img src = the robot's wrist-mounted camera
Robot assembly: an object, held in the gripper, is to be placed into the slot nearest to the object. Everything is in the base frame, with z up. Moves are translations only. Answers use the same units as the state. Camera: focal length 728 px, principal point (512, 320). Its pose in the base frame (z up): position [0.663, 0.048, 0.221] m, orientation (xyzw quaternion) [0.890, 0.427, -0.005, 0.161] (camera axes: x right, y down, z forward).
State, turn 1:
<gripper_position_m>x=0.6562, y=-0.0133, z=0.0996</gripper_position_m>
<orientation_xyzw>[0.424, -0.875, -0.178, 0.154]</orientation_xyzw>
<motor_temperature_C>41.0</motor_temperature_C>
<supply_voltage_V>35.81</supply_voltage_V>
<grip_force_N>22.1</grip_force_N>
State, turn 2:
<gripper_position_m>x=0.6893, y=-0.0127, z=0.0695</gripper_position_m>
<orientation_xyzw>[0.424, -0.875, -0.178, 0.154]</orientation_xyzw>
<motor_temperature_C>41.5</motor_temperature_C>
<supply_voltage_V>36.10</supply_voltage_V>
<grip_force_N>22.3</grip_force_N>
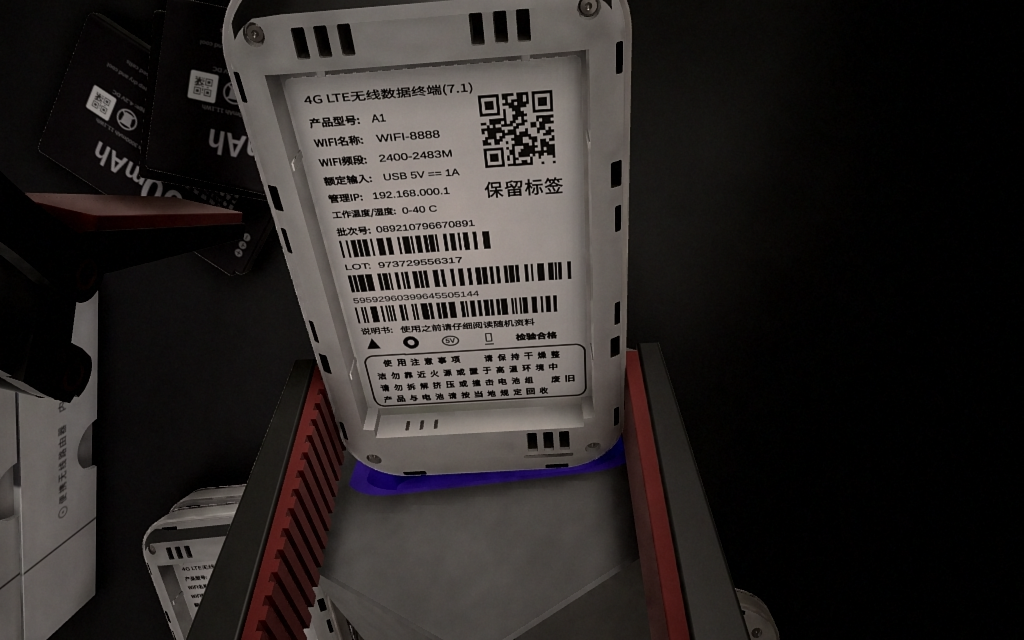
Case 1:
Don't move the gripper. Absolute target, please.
x=0.6893, y=-0.0127, z=0.0695
